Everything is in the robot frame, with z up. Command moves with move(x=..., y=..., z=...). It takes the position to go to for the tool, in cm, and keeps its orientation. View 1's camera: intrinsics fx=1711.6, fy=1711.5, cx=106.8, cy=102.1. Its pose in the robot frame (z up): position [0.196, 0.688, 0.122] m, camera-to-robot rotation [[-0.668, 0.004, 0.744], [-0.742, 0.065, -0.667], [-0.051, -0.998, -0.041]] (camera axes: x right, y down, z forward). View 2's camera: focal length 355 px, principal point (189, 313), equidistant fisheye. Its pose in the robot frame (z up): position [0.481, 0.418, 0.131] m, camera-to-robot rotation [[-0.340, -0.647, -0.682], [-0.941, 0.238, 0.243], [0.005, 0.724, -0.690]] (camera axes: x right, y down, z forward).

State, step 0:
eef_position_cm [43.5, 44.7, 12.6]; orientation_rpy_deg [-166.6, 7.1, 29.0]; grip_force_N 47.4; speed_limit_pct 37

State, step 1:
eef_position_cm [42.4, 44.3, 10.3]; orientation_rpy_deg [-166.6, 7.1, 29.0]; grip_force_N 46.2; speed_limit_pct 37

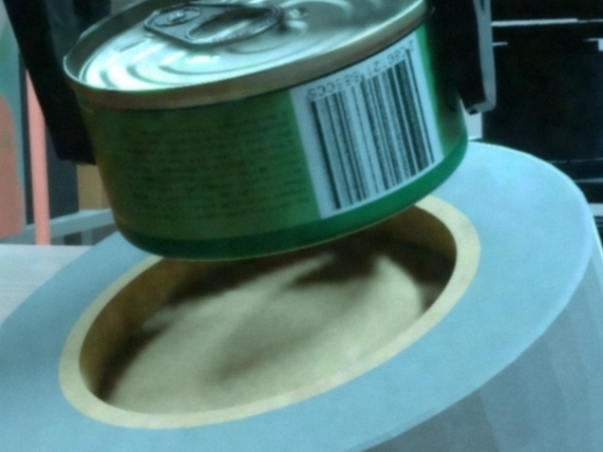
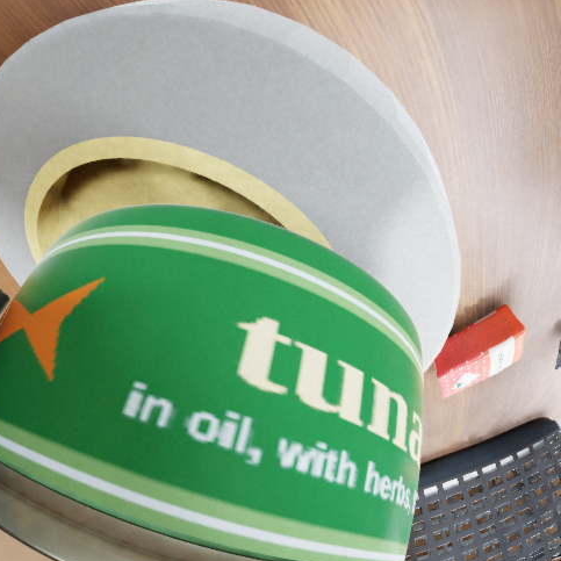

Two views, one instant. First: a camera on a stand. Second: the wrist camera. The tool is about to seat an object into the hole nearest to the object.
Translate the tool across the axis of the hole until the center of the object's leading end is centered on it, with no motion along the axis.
move(x=42.1, y=46.1, z=9.5)
